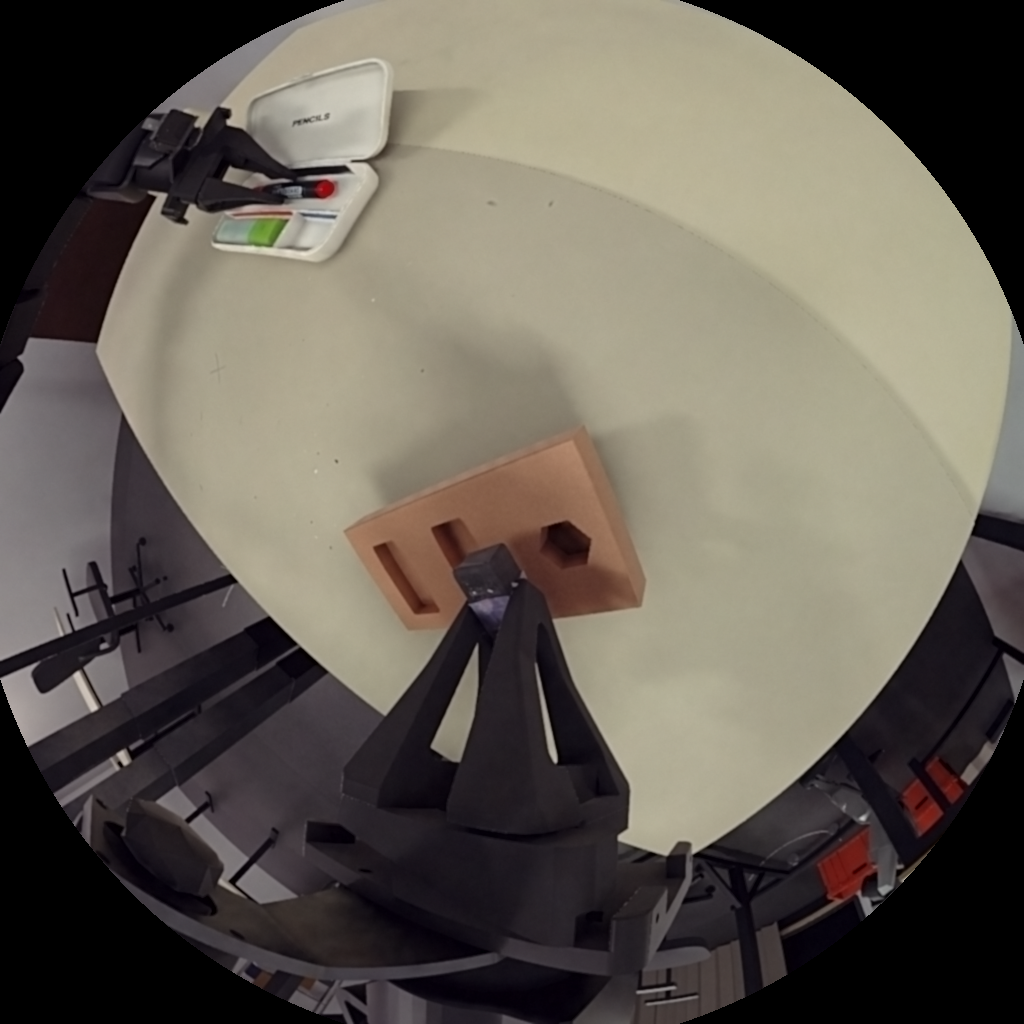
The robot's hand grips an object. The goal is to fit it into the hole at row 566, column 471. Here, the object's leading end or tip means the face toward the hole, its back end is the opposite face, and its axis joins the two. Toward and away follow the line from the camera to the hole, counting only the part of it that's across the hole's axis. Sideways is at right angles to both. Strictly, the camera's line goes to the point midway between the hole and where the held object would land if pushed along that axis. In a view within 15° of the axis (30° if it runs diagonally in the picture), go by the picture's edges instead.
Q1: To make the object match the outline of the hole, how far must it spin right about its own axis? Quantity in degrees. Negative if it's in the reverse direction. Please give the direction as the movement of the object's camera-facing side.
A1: 0
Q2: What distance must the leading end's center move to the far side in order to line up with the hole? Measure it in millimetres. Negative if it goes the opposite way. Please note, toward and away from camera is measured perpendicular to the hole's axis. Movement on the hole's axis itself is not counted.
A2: 18
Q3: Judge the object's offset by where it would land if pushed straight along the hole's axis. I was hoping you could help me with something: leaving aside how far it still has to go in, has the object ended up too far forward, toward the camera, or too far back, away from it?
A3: forward
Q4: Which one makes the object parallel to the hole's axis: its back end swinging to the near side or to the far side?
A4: Far side
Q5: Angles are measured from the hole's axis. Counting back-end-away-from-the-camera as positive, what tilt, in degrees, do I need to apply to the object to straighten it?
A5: 4 degrees
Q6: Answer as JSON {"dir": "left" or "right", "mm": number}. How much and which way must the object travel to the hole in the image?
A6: {"dir": "left", "mm": 19}
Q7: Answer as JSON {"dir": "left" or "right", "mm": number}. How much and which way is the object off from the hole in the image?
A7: {"dir": "right", "mm": 19}
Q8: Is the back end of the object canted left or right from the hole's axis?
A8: Right
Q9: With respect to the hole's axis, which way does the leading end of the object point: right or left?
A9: Left
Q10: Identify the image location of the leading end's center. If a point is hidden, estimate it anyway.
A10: x=513, y=592
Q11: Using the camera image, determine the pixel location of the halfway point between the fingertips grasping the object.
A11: x=507, y=591
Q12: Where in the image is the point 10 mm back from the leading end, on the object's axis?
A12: x=504, y=610
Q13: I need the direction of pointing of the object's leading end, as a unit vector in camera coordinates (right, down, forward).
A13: [0.30, -0.43, 0.85]
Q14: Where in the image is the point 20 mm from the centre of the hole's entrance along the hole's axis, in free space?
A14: x=446, y=595
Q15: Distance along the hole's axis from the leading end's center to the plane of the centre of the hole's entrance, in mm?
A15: 15 mm
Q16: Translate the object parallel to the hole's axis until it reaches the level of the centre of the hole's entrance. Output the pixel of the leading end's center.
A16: x=528, y=569
